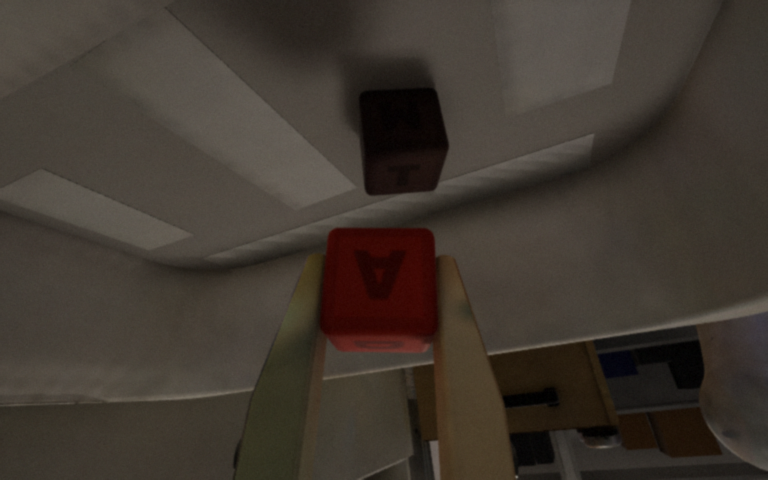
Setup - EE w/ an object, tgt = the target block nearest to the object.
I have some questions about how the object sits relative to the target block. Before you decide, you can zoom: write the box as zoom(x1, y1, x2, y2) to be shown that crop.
zoom(230, 60, 580, 410)
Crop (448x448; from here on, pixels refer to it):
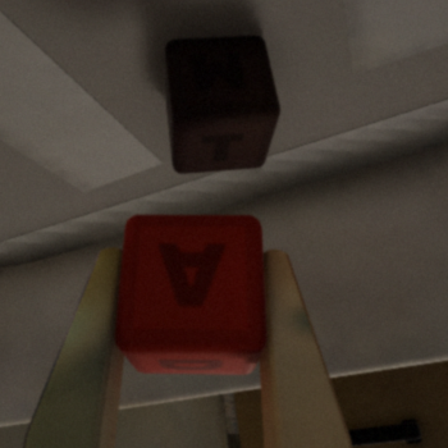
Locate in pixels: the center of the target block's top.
(223, 147)
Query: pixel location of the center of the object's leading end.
(194, 239)
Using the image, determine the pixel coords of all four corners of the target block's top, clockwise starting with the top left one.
(176, 120), (280, 114), (263, 170), (176, 176)
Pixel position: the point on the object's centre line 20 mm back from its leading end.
(193, 308)
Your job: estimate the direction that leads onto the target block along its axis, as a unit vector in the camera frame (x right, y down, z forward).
[-0.11, -0.90, 0.41]
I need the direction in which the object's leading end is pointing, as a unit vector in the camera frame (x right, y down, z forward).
[0.02, -0.90, 0.44]
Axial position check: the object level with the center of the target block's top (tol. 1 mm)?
No
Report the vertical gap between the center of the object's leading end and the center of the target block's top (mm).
37
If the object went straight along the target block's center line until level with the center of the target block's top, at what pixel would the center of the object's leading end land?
(182, 130)
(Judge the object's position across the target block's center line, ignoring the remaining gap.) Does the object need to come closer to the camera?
No.
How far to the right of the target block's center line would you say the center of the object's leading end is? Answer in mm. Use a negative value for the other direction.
-13
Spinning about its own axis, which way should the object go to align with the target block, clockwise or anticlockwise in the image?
It should go clockwise.
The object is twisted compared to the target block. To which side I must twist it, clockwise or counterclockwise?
Clockwise
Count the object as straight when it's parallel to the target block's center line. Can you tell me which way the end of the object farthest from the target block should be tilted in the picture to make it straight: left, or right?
Right
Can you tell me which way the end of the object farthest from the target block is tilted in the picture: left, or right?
Left
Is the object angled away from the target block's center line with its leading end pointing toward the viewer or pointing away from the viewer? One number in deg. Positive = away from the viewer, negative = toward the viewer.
2
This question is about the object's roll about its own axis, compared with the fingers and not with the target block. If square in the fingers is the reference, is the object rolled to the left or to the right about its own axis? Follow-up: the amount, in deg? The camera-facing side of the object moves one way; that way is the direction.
1° left
